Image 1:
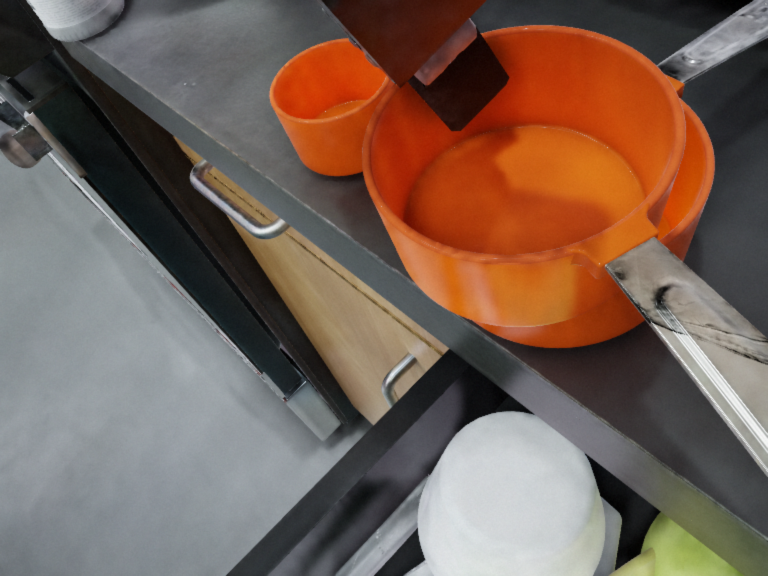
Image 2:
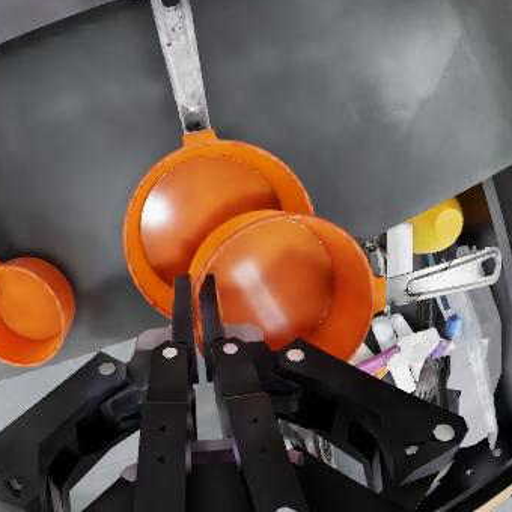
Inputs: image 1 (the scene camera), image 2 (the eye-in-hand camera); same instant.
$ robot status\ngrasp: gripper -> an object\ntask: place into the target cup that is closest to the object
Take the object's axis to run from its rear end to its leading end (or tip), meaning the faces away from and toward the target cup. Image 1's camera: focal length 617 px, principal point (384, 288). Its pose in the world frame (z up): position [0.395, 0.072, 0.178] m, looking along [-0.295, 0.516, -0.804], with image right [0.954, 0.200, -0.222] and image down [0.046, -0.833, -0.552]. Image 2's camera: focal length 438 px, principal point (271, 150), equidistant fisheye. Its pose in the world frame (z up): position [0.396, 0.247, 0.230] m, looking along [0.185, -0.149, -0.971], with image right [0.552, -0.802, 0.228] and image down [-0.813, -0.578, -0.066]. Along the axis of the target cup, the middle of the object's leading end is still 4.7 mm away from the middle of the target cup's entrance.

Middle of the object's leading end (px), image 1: (519, 217)
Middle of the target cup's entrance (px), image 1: (553, 157)
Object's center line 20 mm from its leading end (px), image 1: (516, 169)
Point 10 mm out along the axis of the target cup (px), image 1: (553, 133)
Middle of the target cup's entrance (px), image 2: (222, 238)
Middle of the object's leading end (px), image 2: (265, 287)
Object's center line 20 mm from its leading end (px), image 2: (278, 300)
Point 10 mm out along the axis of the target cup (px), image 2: (225, 242)
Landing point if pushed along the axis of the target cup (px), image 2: (262, 285)
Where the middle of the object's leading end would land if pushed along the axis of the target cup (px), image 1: (520, 227)

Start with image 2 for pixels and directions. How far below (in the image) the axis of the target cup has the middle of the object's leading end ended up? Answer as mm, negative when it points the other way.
21.9

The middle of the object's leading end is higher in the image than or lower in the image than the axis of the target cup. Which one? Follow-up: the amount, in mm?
21.9 mm lower

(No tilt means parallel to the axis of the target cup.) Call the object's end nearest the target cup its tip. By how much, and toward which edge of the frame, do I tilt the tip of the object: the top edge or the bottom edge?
2° toward the bottom edge

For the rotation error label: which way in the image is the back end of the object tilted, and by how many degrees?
Right, 3°
